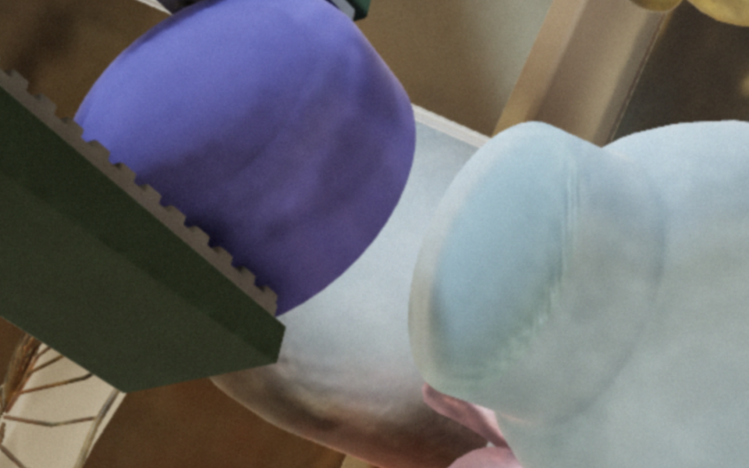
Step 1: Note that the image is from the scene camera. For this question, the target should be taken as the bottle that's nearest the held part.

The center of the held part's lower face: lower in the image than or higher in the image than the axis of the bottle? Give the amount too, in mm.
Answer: 2.5 mm lower
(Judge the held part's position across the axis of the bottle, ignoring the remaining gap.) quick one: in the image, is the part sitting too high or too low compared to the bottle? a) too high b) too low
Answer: b
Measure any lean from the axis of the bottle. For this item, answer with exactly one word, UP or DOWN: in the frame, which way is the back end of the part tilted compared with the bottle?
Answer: UP
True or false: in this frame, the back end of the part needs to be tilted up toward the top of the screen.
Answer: False
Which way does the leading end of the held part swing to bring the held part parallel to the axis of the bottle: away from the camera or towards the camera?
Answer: towards
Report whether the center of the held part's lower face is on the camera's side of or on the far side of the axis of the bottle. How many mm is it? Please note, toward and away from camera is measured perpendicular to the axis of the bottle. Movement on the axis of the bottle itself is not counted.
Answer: 2.5 mm to the far side
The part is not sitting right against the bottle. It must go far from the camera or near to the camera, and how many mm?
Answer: Near to the camera, by 2.5 mm.
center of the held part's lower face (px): x=265, y=187
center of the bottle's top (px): x=491, y=255
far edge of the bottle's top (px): x=425, y=230
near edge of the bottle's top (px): x=566, y=284
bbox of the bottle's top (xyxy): [407, 120, 582, 396]
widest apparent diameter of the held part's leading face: 346 px
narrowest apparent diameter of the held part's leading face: 221 px
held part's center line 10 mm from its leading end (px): x=223, y=140
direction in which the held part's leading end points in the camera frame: [0.39, 0.62, 0.68]
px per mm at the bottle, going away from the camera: 3.9
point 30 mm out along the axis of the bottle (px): x=299, y=179
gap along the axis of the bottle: 32.6 mm
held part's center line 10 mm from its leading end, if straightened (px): x=194, y=159
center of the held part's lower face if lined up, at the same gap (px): x=280, y=171
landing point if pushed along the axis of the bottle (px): x=475, y=269
